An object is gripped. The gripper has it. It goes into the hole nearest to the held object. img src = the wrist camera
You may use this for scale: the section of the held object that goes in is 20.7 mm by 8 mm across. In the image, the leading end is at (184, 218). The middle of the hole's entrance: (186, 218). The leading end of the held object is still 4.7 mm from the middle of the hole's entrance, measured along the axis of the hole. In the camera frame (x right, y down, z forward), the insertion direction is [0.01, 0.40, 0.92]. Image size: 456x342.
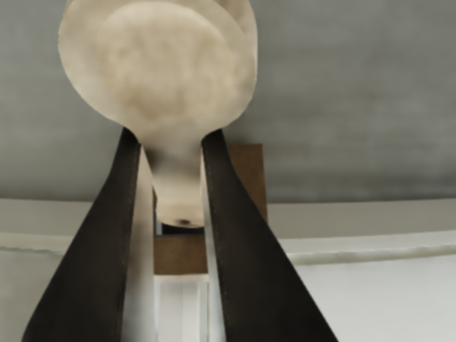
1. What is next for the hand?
Turn the object 6.5 degrees anticlockwise, as seen from its back end. Then push it straight in.

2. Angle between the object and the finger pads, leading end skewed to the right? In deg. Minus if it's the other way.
0.3

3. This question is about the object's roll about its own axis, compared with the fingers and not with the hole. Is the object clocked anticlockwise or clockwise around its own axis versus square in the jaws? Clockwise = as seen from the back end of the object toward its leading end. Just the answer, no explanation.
Clockwise

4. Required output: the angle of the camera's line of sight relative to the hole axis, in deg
13.1 degrees

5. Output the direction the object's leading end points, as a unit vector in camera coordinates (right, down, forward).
[0.02, 0.41, 0.91]

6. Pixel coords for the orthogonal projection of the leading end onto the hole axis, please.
(186, 216)

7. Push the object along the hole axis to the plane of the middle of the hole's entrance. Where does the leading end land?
(184, 220)

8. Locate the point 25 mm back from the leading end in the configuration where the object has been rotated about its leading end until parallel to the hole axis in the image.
(182, 203)
